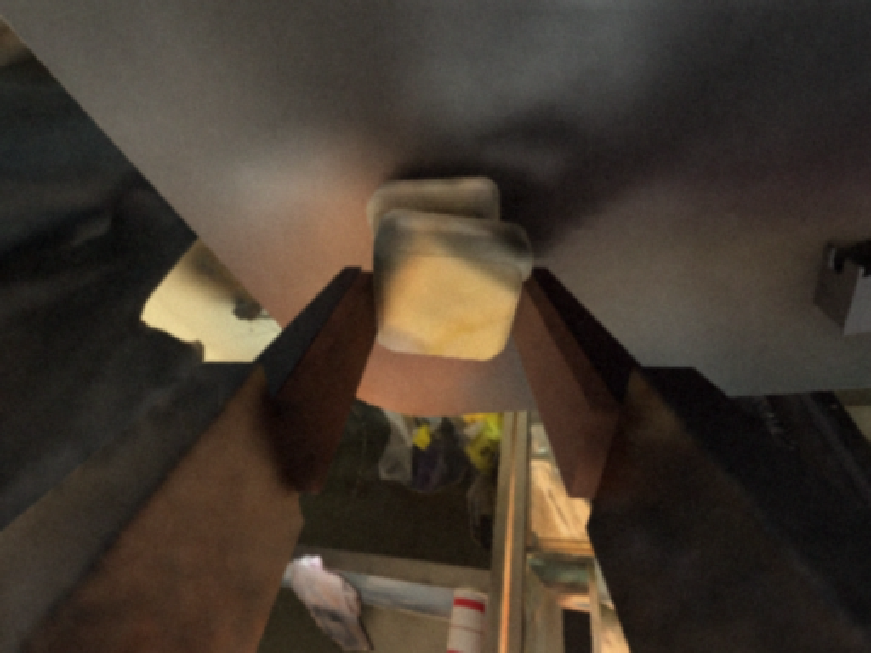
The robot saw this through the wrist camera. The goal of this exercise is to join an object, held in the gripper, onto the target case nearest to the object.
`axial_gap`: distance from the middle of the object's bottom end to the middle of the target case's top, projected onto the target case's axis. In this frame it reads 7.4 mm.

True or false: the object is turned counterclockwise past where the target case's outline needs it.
False
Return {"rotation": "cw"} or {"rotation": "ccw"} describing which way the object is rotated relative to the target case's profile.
{"rotation": "cw"}
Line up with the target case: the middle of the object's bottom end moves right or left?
left
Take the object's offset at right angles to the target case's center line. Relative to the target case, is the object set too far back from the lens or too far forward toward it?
Too far forward toward the lens, 2.0 mm.
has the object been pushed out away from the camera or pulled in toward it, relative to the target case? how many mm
pulled in toward the camera, 2.0 mm
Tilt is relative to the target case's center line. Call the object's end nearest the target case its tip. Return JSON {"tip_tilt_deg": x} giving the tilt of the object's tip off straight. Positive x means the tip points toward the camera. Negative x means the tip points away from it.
{"tip_tilt_deg": -4}
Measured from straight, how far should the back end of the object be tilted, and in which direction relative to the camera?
4°, away from the camera
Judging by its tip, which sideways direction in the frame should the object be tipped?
Right
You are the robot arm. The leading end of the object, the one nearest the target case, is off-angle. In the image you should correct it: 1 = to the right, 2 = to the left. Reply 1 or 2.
1
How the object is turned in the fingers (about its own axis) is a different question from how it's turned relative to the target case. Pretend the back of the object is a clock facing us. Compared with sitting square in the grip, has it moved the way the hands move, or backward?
It has moved the way the hands move, 7°.
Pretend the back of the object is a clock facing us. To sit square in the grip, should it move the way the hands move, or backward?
It should move backward, 7°.
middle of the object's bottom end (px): (446, 277)
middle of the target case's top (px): (431, 261)
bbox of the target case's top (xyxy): [365, 205, 489, 307]
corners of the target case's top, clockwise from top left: (365, 208), (487, 205), (489, 307), (389, 303)
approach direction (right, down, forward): [0.19, -0.68, 0.71]
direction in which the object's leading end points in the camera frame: [0.02, -0.68, 0.73]
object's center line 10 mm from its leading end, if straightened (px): (438, 303)
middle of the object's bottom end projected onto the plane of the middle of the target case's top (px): (451, 261)
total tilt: 10°
